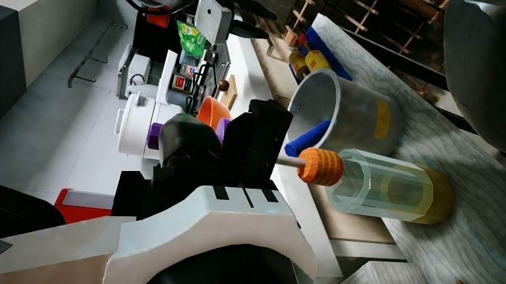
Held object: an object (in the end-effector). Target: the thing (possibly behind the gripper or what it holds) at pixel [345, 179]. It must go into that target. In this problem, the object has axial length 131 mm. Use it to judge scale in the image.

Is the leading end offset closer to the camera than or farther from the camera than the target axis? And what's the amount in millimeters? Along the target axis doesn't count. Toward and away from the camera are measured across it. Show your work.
Leading end at [334, 169], target at [345, 179]
Gap along the axis ≈ 6.5 mm
Pushed straight in, it lands at [341, 171]
Its miss has a component of 5.3 px farther from the camera
Scale that way ≈ 0.95 px/mm
Offset = 5.3 / 0.95 = 5.6 mm
Final answer: 5.6 mm farther
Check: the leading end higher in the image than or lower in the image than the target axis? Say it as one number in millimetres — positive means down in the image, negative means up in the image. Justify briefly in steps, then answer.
Leading end at [334, 169], target at [345, 179]
Gap along the axis ≈ 6.5 mm
Pushed straight in, it lands at [341, 171]
Its miss has a component of 7.5 px up in the image
Scale that way ≈ 1.35 px/mm
Offset = 7.5 / 1.35 = 5.6 mm
Final answer: -5.6
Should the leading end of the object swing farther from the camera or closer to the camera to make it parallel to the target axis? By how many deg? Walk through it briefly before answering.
If it were straight, the object would be seen about 50° from end-on
It's seen about 56° from end-on
Its tail end leans 56 - 50 = 6° farther from the camera, so its leading end points closer to the camera
Final answer: 6° farther
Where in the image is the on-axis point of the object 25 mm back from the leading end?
[304, 164]
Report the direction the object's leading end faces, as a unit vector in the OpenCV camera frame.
[0.94, 0.19, 0.28]
